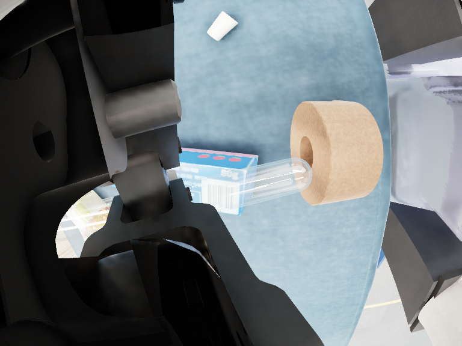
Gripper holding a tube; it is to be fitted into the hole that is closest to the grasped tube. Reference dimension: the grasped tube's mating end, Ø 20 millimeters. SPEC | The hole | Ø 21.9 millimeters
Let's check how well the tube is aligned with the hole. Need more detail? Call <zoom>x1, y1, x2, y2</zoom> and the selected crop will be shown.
<zoom>180, 110, 360, 290</zoom>
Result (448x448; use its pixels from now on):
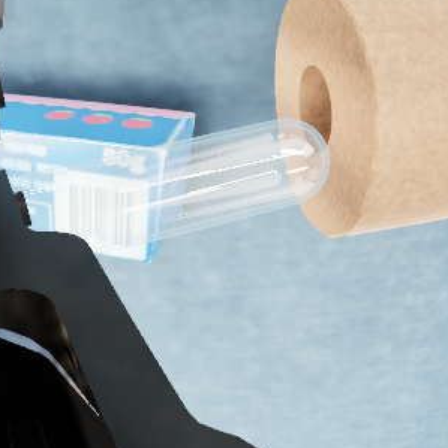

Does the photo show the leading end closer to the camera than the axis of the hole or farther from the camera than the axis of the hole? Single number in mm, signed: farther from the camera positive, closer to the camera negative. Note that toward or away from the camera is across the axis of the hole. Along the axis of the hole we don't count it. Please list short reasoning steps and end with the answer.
Leading end at x=323, y=152, hole at x=314, y=108
Gap along the axis ≈ 1.1 mm
Pushed straight in, it lands at x=327, y=152
Its miss has a component of 9.4 px closer to the camera
Scale that way ≈ 1.53 px/mm
Offset = 9.4 / 1.53 = 6.1 mm
=> -6.1

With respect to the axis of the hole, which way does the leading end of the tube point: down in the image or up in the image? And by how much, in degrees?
7° up
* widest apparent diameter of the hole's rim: 88 px
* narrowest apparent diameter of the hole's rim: 32 px
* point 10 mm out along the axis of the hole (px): x=276, y=112
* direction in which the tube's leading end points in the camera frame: [0.97, -0.21, 0.13]
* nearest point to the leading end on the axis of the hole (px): x=310, y=109
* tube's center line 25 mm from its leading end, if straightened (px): x=222, y=163
